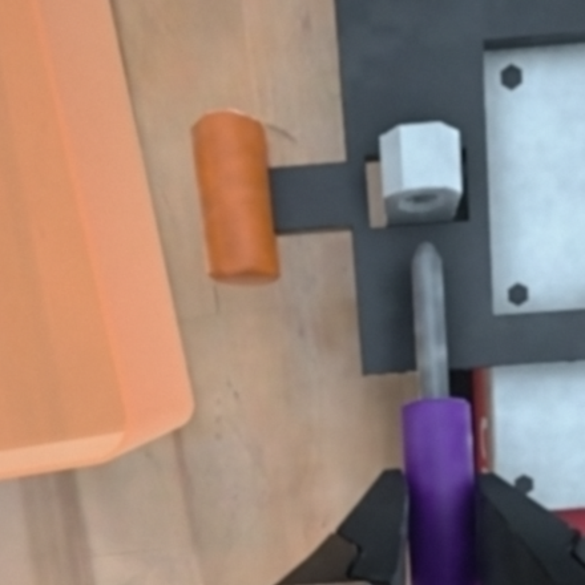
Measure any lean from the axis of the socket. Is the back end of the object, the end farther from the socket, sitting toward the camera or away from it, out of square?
Toward the camera

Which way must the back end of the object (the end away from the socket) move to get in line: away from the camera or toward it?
Away from the camera

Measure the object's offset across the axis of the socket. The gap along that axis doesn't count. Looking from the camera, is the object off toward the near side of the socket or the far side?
Near side

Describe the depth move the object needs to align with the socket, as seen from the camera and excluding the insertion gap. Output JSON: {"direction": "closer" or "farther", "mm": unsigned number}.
{"direction": "farther", "mm": 2}

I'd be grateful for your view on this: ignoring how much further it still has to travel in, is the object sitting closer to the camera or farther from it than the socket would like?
closer
